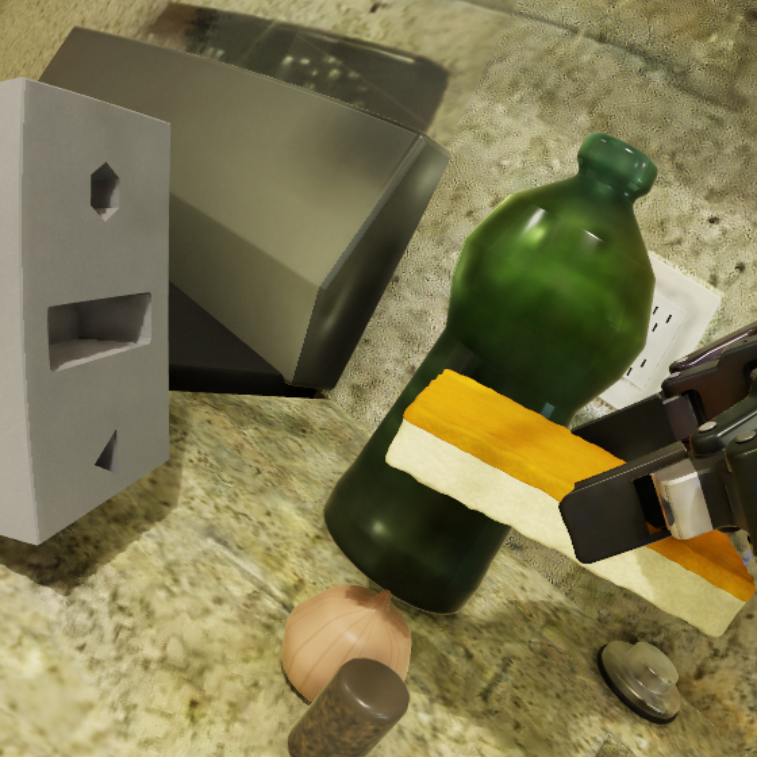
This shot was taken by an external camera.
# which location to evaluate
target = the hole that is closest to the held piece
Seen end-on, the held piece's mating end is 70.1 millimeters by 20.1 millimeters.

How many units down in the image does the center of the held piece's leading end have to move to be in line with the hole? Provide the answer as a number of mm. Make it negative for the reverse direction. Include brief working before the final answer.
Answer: Leading end at (417, 406), hole at (105, 327)
Gap along the axis ≈ 118.8 mm
Pushed straight in, it lands at (98, 373)
Its miss has a component of 46.4 px down in the image
Scale that way ≈ 2.61 px/mm
Offset = 46.4 / 2.61 = 17.8 mm
Answer: -17.8
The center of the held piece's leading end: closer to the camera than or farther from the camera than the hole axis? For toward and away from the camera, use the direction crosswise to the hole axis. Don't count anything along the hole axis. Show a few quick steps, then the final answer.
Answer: Leading end at (417, 406), hole at (105, 327)
Gap along the axis ≈ 118.8 mm
Pushed straight in, it lands at (98, 373)
Its miss has a component of 3.0 px closer to the camera
Scale that way ≈ 1.41 px/mm
Offset = 3.0 / 1.41 = 2.1 mm
Answer: closer
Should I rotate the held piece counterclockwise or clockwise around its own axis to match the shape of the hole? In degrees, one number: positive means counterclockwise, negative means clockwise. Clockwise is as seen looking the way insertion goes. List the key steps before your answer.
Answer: Across its leading end, its midline runs from (405, 432) to (429, 379)
Matched to the hole, that would run from (405, 432) to (429, 379)
So it's rolled about 0°
Answer: 0
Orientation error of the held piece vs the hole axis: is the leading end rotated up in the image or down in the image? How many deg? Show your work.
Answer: Leading end at (417, 406)
50 mm back along its center line: (554, 477)
If it were straight, that would be at (570, 422)
The difference has a component of 56.2 px down in the image
At about 3.18 px/mm, that's 56.2 / 3.18 = 17.7 mm
Its back end leans asin(17.7 / 50) = 21° that way, so its leading end points up in the image
Answer: 21° up
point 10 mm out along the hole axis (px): (128, 328)
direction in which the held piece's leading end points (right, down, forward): [-0.83, -0.45, 0.32]
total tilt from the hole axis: 21°
